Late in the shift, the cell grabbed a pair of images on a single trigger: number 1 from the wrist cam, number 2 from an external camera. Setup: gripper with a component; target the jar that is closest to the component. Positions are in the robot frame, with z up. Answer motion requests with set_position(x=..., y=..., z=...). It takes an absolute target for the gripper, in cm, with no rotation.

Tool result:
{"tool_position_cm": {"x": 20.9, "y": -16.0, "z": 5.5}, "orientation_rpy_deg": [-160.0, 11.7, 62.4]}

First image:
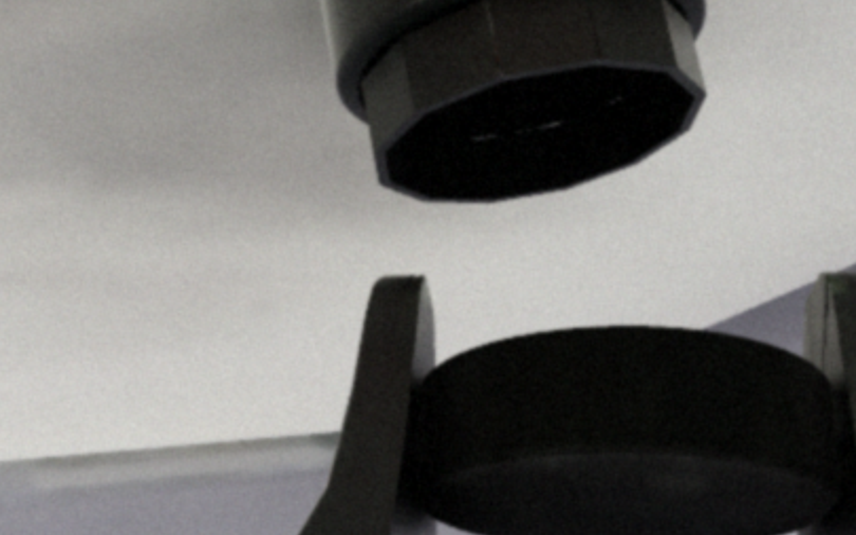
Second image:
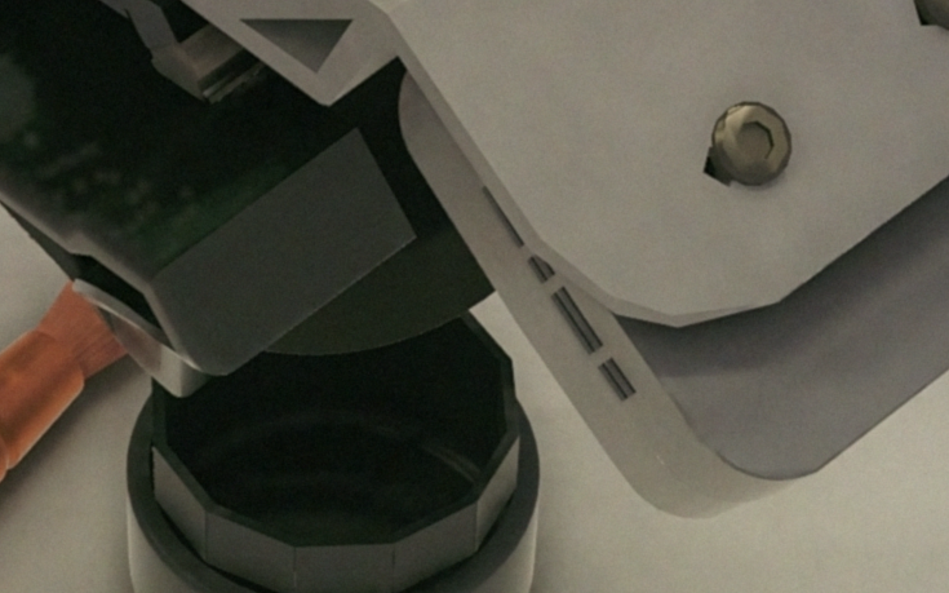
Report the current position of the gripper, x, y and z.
{"x": 20.9, "y": -16.0, "z": 5.5}
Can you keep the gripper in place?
set_position(x=20.9, y=-16.0, z=5.5)
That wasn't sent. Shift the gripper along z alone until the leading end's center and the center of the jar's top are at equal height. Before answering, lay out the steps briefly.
Now at {"x": 20.9, "y": -16.0, "z": 5.5}
Move by {"x": 0.0, "y": 0.0, "z": -3.4}
x: 20.9 + 0.0 = 20.9
y: -16.0 + 0.0 = -16.0
z: 5.5 - 3.4 = 2.1
Final answer: set_position(x=20.9, y=-16.0, z=2.1)
